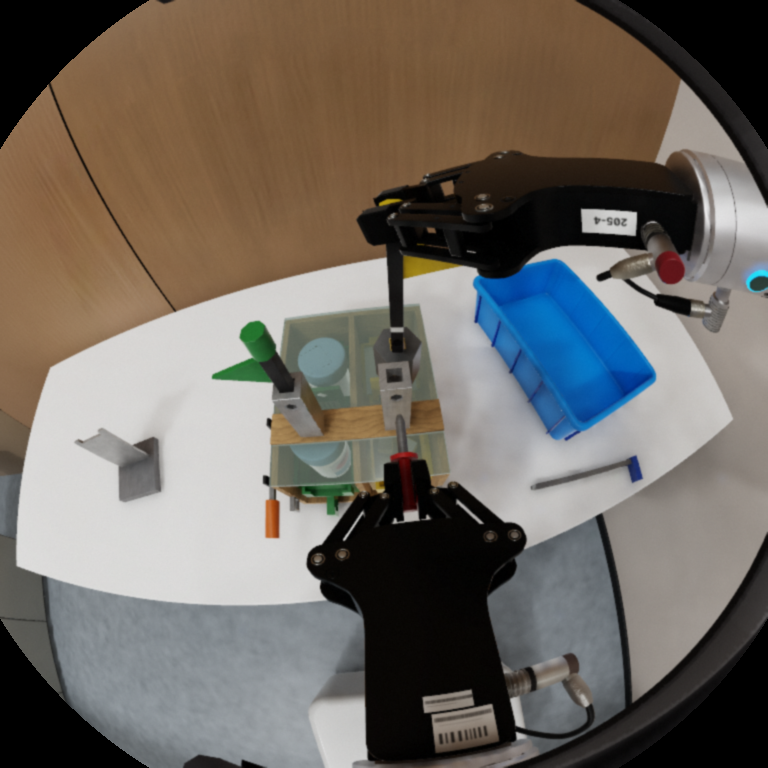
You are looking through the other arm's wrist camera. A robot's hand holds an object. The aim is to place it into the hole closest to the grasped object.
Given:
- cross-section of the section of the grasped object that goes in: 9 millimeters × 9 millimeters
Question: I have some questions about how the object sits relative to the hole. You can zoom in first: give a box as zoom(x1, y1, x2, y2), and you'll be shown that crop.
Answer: zoom(340, 270, 440, 370)
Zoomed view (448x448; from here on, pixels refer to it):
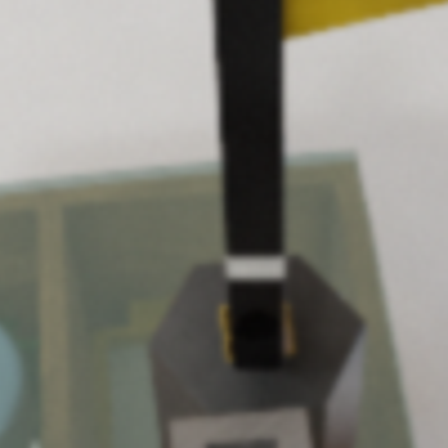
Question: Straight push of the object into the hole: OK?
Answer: No. Turn the object 6.5° counterclockwise, as seen from its back end. Shift the object 5.9 mm to the far side. Then slide it straight in.
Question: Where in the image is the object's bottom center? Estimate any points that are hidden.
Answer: (258, 354)
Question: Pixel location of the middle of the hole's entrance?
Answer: (257, 330)
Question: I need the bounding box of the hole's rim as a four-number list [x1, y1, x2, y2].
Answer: [223, 303, 292, 358]
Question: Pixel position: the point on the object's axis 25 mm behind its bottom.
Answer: (255, 260)
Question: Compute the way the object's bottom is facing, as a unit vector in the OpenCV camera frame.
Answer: [0.05, 0.50, 0.86]
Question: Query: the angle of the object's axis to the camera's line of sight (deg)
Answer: 36.7
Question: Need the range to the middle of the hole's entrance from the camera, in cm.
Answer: 24.5 cm
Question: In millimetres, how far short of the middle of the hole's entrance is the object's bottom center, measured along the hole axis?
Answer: 0.8 mm
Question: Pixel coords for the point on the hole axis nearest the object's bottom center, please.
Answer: (257, 327)
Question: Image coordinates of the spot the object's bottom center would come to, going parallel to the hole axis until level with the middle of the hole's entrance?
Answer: (258, 357)
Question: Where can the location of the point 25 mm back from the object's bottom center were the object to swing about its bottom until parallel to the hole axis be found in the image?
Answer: (256, 262)
